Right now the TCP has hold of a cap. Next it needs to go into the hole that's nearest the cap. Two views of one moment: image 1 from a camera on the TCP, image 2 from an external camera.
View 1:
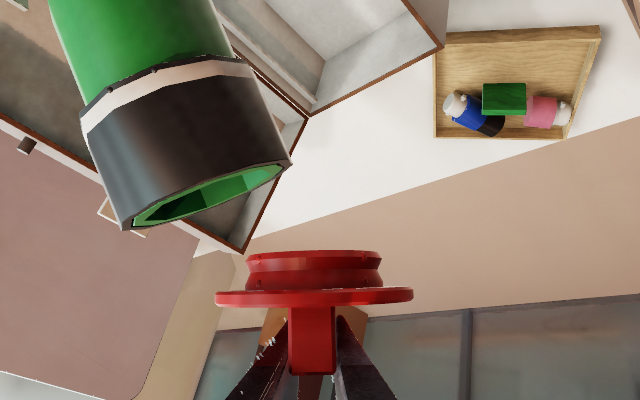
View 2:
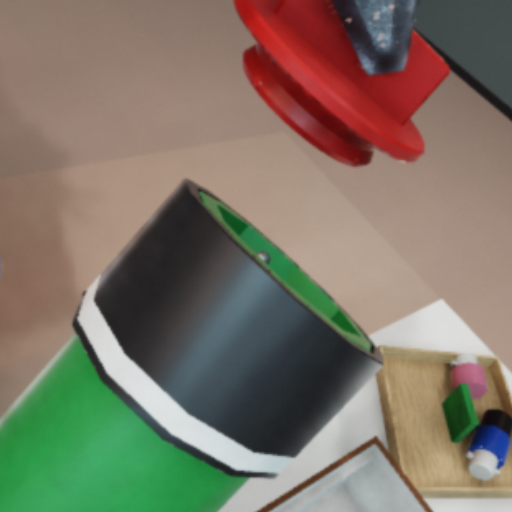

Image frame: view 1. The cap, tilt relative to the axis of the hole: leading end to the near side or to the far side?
Far side
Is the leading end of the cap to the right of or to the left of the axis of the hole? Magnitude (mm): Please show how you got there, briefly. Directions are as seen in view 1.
Leading end at (313, 255), hole at (210, 196)
Gap along the axis ≈ 31.5 mm
Pushed straight in, it lands at (273, 160)
Its miss has a component of 71.8 px right
Scale that way ≈ 3.1 px/mm
Offset = 71.8 / 3.1 = 23.2 mm
Answer: Right, 23.2 mm
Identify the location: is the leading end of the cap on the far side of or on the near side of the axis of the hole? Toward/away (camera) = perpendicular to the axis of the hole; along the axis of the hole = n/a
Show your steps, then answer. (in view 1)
View 1: leading end at (313, 255), hole at (210, 196)
View 2: leading end at (307, 112), hole at (291, 272)
Let g be the gap along the axis, d the offset away from view 1's camera, and s the offset to the right in view 1
s ≈ 23.2 mm
In view 1 it looks 27.6 mm out along the axis: 0.99 g + 0.15 d - 0.01 s = 27.6
In view 2 it looks -24.5 mm across the axis (right is positive): 0.98 d - 0.19 s = -24.5
Solving: g = 31.2 mm, d = -20.5 mm
Answer: Near side
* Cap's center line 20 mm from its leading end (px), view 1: (315, 323)
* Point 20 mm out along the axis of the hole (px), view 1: (232, 250)
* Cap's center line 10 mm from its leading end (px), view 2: (331, 80)
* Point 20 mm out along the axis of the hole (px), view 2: (349, 208)
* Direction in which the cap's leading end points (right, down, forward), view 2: [-0.64, 0.61, 0.47]
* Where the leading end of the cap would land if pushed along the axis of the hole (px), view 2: (226, 203)
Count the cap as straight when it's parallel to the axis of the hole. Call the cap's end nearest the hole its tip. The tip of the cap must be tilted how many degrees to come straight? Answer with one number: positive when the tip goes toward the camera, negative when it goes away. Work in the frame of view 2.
+22°
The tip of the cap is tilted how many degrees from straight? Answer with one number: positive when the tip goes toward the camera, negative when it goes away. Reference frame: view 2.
-22°
